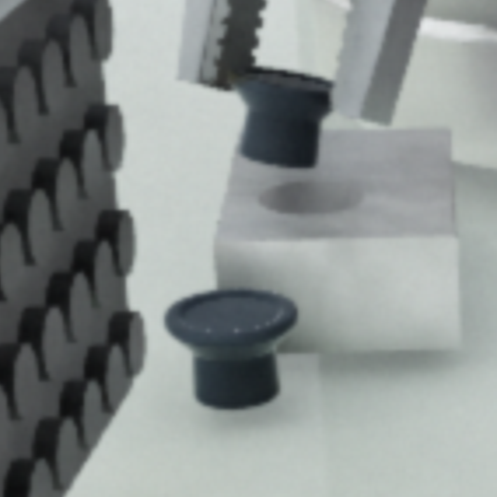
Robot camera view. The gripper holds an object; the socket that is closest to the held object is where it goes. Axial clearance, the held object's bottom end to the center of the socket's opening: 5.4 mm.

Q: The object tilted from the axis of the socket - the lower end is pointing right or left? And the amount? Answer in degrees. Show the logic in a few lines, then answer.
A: Lower end at (277, 159)
10 mm back along its center line: (284, 112)
If it were straight, that would be at (274, 113)
The difference has a component of 10.4 px right
At about 4.96 px/mm, that's 10.4 / 4.96 = 2.1 mm
Its top leans asin(2.1 / 10) = 12° that way, so its lower end points left
=> 12° left
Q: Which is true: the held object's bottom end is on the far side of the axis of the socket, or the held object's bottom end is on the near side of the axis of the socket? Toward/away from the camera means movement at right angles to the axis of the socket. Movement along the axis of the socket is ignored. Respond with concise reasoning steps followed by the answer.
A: Lower end at (277, 159), socket at (311, 197)
Gap along the axis ≈ 5.4 mm
Pushed straight in, it lands at (279, 184)
Its miss has a component of 14.5 px to the far side
Scale that way ≈ 1.58 px/mm
Offset = 14.5 / 1.58 = 9.2 mm
=> Far side
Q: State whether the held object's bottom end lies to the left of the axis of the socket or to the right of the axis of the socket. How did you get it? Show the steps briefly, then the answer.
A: Lower end at (277, 159), socket at (311, 197)
Gap along the axis ≈ 5.4 mm
Pushed straight in, it lands at (279, 184)
Its miss has a component of 31.4 px left
Scale that way ≈ 4.93 px/mm
Offset = 31.4 / 4.93 = 6.4 mm
=> Left
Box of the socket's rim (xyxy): [257, 180, 364, 214]
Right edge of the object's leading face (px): (317, 166)
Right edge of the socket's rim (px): (364, 194)
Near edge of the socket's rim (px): (312, 214)
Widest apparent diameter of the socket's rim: 107 px
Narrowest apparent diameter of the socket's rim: 35 px
